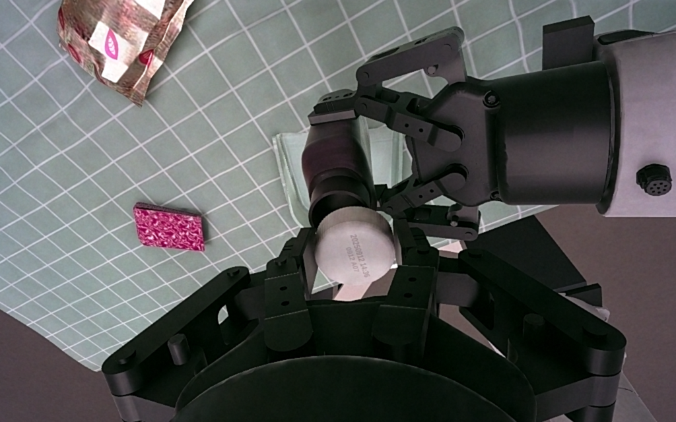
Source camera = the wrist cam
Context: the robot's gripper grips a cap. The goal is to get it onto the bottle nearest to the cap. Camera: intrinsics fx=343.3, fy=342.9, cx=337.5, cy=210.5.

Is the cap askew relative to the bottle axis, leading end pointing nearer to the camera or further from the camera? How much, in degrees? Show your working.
If it were straight, the cap would be seen about 38° from end-on
It's seen about 37° from end-on
Its rear end leans 38 - 37 = 1° nearer to the camera, so its leading end points further from the camera
Answer: Further, 1 degree

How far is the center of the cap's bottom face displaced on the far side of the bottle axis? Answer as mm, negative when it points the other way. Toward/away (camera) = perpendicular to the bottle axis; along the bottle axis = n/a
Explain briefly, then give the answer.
Leading end at [354, 238], bottle at [339, 217]
Gap along the axis ≈ 10.8 mm
Pushed straight on, it lands at [354, 226]
Its miss has a component of 8.5 px further from the camera
Scale that way ≈ 1.45 px/mm
Offset = 8.5 / 1.45 = 5.9 mm
Answer: 5.9

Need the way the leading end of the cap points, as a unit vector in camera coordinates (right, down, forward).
[0.02, -0.54, 0.84]
